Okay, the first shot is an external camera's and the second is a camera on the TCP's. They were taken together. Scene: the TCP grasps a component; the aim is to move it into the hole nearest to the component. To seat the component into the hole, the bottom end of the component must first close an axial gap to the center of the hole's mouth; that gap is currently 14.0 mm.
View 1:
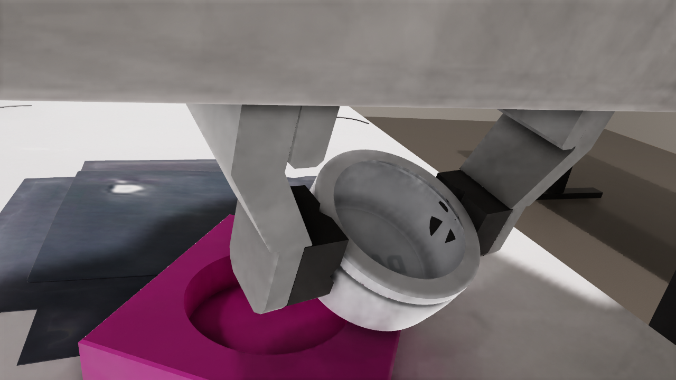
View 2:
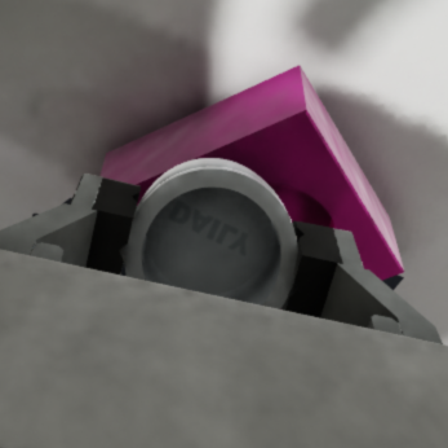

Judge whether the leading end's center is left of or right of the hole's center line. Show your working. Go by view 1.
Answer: Leading end at (365, 260), hole at (270, 293)
Gap along the axis ≈ 14.0 mm
Pushed straight in, it lands at (357, 306)
Its miss has a component of 87.4 px right
Scale that way ≈ 3.87 px/mm
Offset = 87.4 / 3.87 = 22.6 mm
Final answer: Right
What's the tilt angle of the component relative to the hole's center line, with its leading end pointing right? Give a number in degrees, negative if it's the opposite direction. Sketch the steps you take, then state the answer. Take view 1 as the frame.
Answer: Leading end at (365, 260)
10 mm back along its center line: (383, 237)
If it were straight, that would be at (371, 224)
The difference has a component of 12.1 px right
At about 4.27 px/mm, that's 12.1 / 4.27 = 2.8 mm
Its tail end leans asin(2.8 / 10) = 16° that way, so its leading end points left
Final answer: -16
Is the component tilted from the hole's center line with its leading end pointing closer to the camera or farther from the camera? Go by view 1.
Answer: Farther
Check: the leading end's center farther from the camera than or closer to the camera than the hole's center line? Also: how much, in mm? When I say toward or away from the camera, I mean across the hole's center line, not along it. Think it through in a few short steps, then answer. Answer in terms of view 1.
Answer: View 1: leading end at (365, 260), hole at (270, 293)
View 2: leading end at (209, 230), hole at (261, 241)
Let g be the gap along the axis, d the offset away from view 1's camera, and s the offset to the right in view 1
s ≈ 22.6 mm
In view 1 it looks 8.9 mm out along the axis: 0.8 g + 0.59 d - 0.07 s = 8.9
In view 2 it looks -13.4 mm across the axis (right is positive): -0.77 d - 0.64 s = -13.4
Solving: g = 14.1 mm, d = -1.4 mm
Final answer: 1.4 mm closer
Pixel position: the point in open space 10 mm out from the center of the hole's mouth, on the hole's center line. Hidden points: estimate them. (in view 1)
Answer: (273, 261)
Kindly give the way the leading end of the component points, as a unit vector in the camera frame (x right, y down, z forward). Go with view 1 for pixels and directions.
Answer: [-0.38, 0.64, 0.67]
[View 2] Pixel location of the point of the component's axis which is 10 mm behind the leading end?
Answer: (210, 244)
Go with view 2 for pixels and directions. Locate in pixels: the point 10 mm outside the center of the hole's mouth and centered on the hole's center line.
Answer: (262, 269)
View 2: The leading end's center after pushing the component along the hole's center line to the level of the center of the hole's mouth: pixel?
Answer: (211, 193)
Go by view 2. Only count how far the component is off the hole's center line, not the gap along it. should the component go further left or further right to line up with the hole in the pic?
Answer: further right
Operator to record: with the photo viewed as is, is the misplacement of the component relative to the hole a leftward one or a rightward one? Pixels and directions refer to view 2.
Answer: Leftward
